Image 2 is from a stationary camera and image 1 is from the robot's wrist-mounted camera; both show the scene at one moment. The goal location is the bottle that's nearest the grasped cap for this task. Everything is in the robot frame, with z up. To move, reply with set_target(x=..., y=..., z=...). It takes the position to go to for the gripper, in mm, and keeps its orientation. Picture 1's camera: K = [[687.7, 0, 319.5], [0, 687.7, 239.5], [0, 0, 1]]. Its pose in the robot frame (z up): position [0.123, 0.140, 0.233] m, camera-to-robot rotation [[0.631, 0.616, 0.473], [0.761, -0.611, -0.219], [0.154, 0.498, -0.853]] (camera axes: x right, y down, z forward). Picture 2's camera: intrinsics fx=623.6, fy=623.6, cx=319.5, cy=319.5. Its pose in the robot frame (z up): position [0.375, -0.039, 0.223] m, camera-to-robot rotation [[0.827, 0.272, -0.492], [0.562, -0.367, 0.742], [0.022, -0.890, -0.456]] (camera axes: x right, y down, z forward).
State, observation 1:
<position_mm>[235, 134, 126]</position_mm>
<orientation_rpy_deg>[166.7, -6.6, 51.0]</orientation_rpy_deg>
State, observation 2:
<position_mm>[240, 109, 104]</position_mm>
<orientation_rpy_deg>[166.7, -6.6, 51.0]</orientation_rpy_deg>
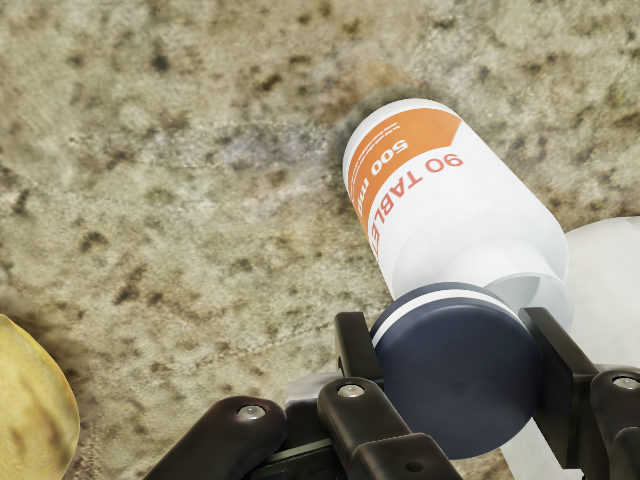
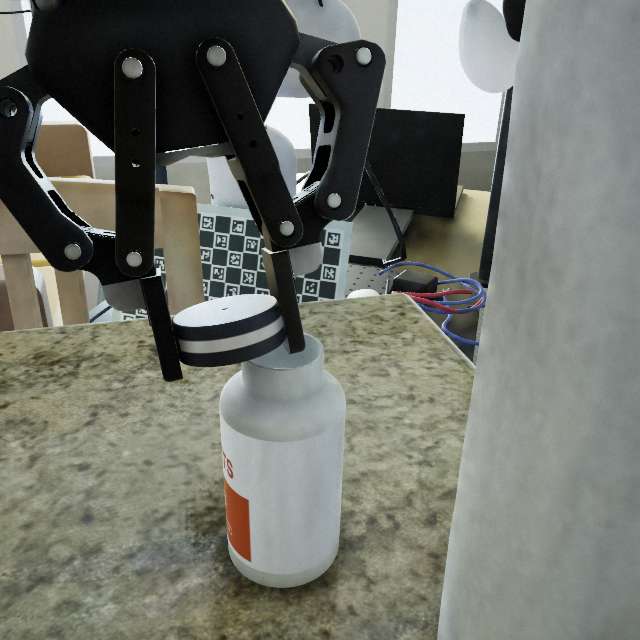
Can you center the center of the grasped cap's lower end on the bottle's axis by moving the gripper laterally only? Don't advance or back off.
set_target(x=250, y=126, z=104)
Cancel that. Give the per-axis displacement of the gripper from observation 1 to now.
[5, -25, -22]
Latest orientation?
[166.7, -6.6, 51.0]
